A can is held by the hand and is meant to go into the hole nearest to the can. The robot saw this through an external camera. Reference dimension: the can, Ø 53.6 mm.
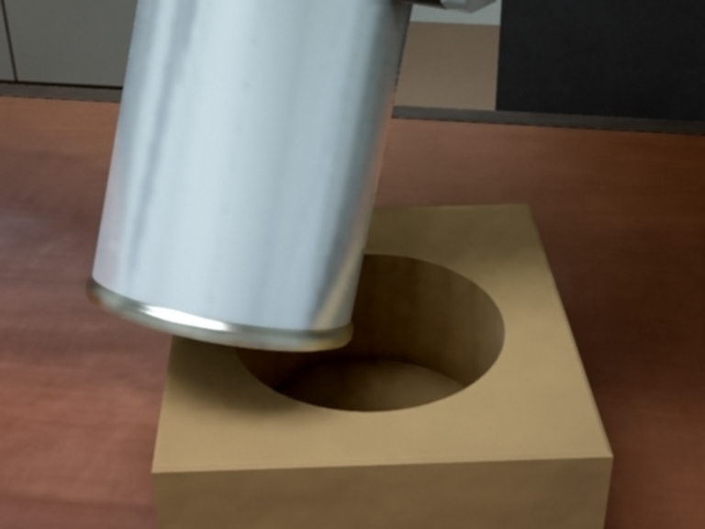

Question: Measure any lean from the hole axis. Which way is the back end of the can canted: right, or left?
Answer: It's canted right.

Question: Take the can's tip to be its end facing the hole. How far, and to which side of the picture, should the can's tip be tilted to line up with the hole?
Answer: 13.1° to the right

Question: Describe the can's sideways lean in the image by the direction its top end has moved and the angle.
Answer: Right, 13.1°

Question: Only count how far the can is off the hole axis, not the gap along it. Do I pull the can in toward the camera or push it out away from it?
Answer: Push it out away from the camera, 11 mm.

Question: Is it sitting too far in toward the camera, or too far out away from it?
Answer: Too far in toward the camera

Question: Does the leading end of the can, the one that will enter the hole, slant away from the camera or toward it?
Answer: toward

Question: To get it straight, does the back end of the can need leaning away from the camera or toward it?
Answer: Toward the camera

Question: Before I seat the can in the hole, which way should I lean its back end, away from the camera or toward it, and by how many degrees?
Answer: Toward the camera, by 23.7 degrees.

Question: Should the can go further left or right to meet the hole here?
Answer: right

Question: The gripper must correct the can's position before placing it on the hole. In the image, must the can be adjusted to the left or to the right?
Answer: To the right
